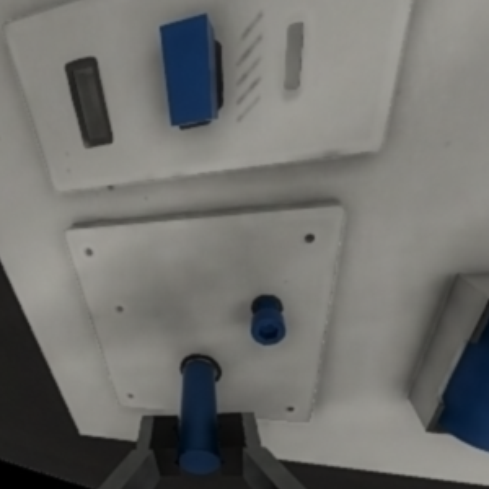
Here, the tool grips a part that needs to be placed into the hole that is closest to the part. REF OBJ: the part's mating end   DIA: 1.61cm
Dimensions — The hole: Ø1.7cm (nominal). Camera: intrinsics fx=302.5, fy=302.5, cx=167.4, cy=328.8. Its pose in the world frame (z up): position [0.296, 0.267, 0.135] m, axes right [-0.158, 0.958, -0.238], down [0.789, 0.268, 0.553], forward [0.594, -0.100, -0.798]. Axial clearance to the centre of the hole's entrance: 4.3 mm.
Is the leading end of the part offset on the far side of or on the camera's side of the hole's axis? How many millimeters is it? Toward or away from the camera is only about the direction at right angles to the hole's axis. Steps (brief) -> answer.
Leading end at (198, 371), hole at (200, 370)
Gap along the axis ≈ 4.3 mm
Pushed straight in, it lands at (200, 366)
Its miss has a component of 4.4 px towards the camera
Scale that way ≈ 1.43 px/mm
Offset = 4.4 / 1.43 = 3.1 mm
Final answer: Camera's side, 3.1 mm
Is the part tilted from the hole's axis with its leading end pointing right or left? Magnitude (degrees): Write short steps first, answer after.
Leading end at (198, 371)
30 mm back along its center line: (198, 418)
If it were straight, that would be at (187, 418)
The difference has a component of 10.9 px right
At about 2.37 px/mm, that's 10.9 / 2.37 = 4.6 mm
Its tail end leans asin(4.6 / 30) = 9° that way, so its leading end points left
Final answer: Left, 9 degrees
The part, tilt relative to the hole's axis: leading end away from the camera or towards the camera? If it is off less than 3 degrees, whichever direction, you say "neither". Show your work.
Leading end at (198, 371)
30 mm back along its center line: (198, 418)
If it were straight, that would be at (187, 418)
The difference has a component of 1.8 px towards the camera
At about 1.52 px/mm, that's 1.8 / 1.52 = 1.2 mm
Its tail end leans asin(1.2 / 30) = 2° that way, so its leading end points away from the camera
Final answer: neither
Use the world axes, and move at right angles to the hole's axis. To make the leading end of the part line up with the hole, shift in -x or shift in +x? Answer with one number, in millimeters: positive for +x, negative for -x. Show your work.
Move right ≈ 0.9 mm, along [-0.06, 1.00, 0.00]
Move away from the camera ≈ 3.0 mm, along [1.00, 0.06, 0.00]
x: 0.9 × -0.06 + 3.0 × 1.0 = 2.9 mm
Final answer: 2.9
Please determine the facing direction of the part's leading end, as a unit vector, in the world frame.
[0.05, -0.15, -0.99]
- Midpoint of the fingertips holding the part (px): (198, 420)
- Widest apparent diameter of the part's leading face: 32 px
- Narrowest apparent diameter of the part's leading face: 24 px
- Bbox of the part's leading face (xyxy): [183, 359, 214, 383]
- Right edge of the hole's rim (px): (216, 374)
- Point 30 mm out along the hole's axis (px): (190, 415)
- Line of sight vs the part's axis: 41 degrees
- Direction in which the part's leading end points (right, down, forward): [0.08, -0.55, 0.83]
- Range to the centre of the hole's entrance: 16.1 cm
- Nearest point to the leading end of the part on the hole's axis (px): (199, 376)
